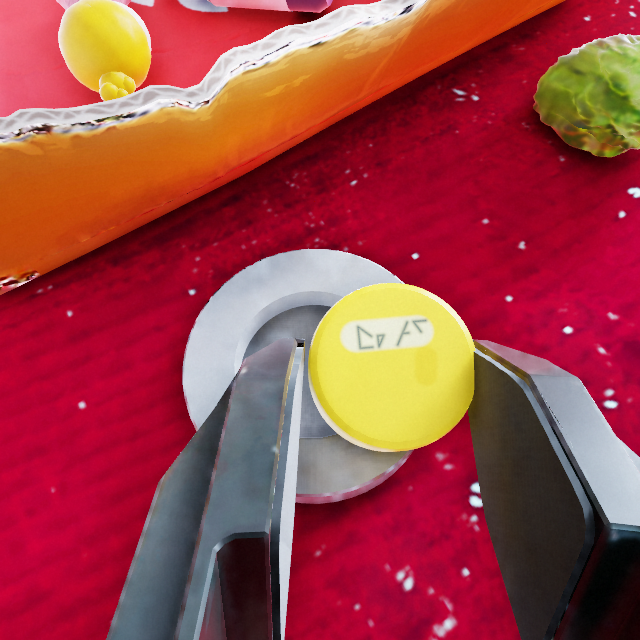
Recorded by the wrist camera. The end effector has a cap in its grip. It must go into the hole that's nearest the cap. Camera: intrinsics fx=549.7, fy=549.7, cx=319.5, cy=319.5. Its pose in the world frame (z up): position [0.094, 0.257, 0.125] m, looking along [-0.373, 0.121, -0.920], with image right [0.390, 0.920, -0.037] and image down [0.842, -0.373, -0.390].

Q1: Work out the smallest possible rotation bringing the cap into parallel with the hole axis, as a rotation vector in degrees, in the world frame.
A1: [-2, -10, 0]
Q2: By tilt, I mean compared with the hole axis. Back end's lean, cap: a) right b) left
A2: a
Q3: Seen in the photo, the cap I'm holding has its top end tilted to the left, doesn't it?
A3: No
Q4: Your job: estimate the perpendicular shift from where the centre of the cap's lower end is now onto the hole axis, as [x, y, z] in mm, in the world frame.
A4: [-9.1, -12.6, 0.0]
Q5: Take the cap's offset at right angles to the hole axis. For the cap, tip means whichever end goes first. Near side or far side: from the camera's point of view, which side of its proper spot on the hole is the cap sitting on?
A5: Near side
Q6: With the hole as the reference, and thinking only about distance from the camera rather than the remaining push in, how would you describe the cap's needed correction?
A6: Further from the camera
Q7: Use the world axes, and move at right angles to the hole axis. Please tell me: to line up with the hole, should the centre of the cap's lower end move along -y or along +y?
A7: -y
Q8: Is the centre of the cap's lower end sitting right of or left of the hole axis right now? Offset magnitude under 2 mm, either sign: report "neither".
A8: Right
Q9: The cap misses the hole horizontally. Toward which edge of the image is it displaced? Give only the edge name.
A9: right
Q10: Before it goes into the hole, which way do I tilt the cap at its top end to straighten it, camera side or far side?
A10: Far side
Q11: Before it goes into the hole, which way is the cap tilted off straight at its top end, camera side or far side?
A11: Camera side
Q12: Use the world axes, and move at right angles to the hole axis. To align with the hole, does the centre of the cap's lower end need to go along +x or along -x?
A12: -x
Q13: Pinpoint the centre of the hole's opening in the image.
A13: (311, 360)
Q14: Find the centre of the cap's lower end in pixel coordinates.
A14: (386, 371)
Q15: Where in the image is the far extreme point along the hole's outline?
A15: (315, 291)
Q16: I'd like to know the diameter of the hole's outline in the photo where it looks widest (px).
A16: 155 px
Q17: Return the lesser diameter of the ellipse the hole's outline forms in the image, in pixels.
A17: 146 px
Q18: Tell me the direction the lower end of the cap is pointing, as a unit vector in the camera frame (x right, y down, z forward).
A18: [0.00, 0.22, 0.97]
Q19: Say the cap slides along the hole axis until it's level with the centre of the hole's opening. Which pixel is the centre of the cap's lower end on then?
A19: (385, 375)
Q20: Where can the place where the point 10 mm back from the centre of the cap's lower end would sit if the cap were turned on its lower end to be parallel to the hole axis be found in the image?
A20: (390, 354)
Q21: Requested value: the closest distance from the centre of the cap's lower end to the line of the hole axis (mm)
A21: 15.5 mm
